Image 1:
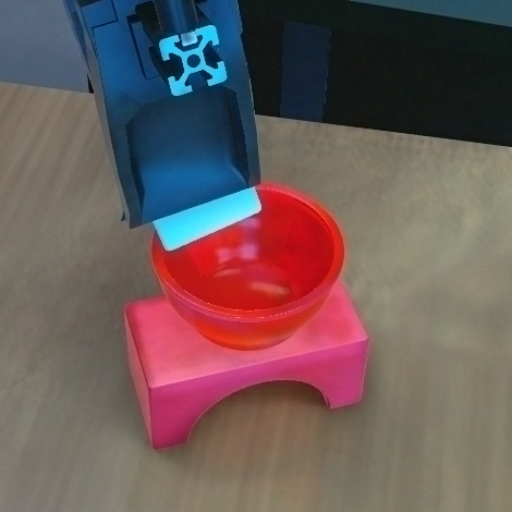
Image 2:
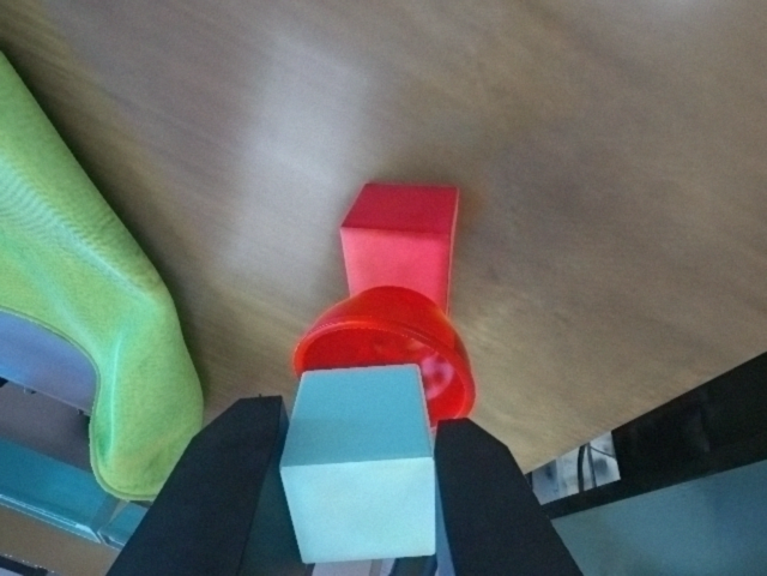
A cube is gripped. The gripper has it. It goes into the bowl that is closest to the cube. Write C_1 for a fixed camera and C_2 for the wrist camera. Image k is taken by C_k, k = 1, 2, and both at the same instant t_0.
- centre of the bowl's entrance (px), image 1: (248, 245)
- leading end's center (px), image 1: (203, 209)
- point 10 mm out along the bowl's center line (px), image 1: (249, 215)
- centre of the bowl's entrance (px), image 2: (380, 387)
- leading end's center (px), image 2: (365, 411)
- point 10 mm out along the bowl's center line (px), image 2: (370, 422)
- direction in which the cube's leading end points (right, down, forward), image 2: [-0.03, -0.42, 0.91]
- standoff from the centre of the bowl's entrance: 13.8 mm
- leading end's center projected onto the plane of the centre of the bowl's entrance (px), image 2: (380, 360)
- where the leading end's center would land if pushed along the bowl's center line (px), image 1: (204, 251)

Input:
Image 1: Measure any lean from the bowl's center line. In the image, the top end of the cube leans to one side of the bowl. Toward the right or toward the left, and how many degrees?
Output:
Toward the left, 19°

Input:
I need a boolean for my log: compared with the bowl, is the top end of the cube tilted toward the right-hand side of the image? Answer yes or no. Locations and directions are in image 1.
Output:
no

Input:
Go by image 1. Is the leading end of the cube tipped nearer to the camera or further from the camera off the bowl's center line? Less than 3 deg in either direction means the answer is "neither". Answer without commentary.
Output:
nearer

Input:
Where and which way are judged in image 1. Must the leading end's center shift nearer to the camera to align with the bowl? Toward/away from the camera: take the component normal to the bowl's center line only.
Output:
no

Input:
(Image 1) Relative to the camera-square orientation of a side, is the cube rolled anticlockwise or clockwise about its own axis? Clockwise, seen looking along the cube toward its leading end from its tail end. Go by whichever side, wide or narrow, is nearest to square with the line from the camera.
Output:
anticlockwise
